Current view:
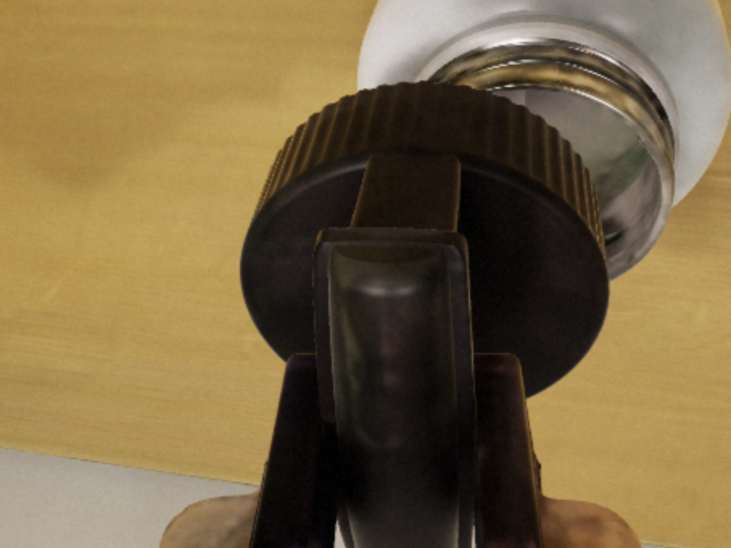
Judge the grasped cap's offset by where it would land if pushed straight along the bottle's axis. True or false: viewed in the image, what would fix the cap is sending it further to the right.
True
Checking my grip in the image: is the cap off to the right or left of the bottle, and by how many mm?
Left, 19.5 mm
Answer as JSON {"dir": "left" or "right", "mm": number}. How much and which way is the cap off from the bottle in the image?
{"dir": "left", "mm": 19.5}
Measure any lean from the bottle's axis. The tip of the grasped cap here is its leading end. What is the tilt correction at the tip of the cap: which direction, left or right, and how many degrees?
Right, 5°
